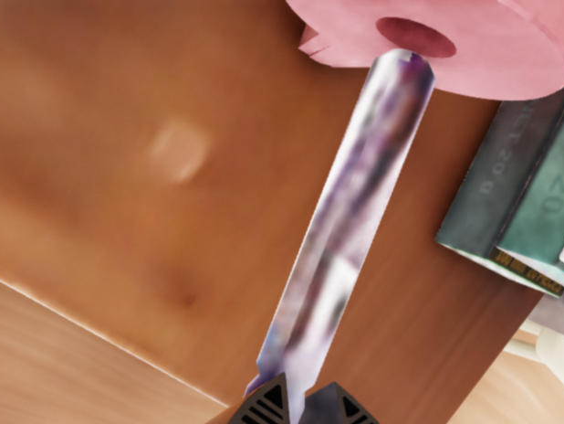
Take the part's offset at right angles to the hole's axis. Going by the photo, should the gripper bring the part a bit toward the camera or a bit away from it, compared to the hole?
A bit toward the camera, 5.4 mm.
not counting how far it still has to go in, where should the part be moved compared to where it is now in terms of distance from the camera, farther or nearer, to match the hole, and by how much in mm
nearer, 5.4 mm
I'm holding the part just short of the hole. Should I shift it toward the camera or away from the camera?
I should shift it toward the camera.
